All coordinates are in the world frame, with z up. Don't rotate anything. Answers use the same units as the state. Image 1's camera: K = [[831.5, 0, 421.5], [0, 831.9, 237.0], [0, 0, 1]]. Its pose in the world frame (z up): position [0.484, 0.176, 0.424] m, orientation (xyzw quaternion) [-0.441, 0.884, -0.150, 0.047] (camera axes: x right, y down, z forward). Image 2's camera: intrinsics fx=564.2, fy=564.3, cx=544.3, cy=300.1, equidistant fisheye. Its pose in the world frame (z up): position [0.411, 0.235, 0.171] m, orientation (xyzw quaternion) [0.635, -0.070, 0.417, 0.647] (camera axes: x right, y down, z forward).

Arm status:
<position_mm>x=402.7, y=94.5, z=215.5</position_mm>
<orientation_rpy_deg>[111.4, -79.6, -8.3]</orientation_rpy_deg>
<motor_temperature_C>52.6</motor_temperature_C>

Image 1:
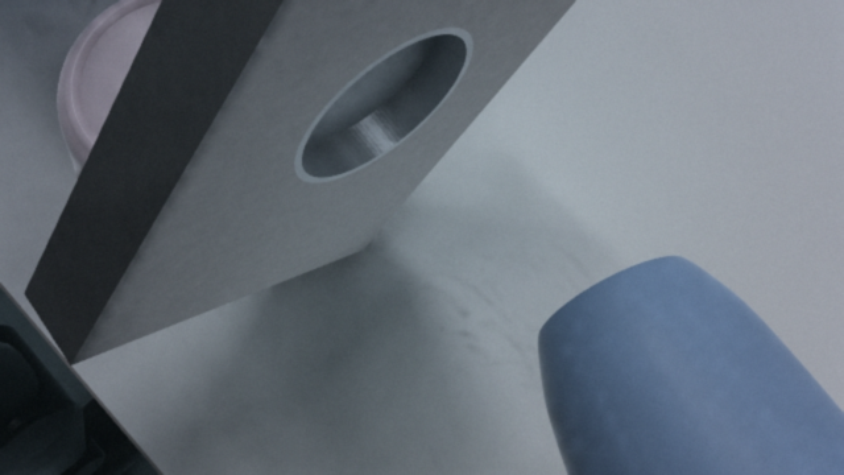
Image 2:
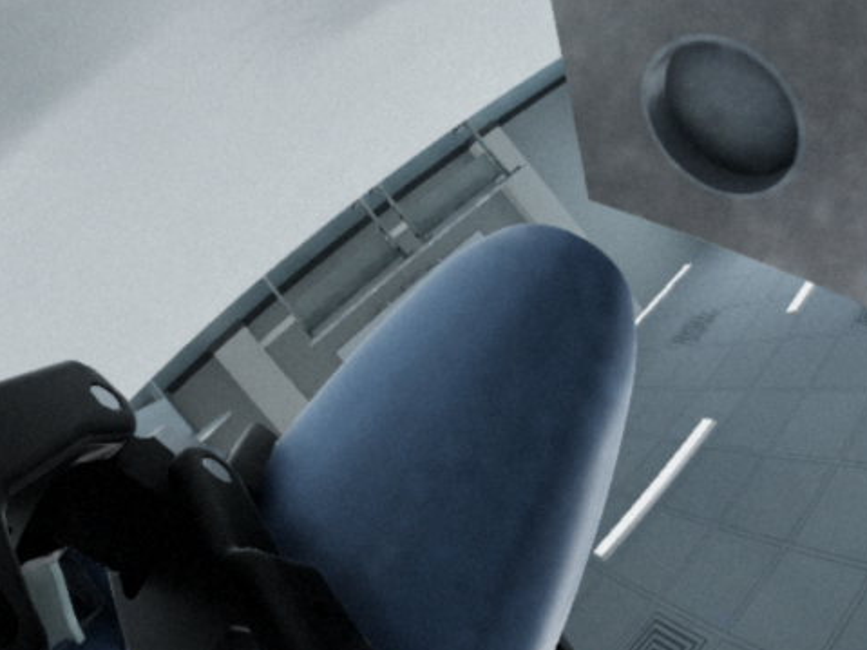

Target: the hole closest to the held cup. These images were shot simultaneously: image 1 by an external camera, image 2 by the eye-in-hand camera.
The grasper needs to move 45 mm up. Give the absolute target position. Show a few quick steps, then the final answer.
Now at x=402.7, y=94.5, z=215.5
Move by x=0.0, y=0.0, z=45.0
x: 402.7 + 0.0 = 402.7
y: 94.5 + 0.0 = 94.5
z: 215.5 + 45.0 = 260.5
=> x=402.7, y=94.5, z=260.5
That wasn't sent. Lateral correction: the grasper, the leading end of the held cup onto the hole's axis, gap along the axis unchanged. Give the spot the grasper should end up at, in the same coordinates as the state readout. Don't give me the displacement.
x=402.7, y=108.8, z=210.9
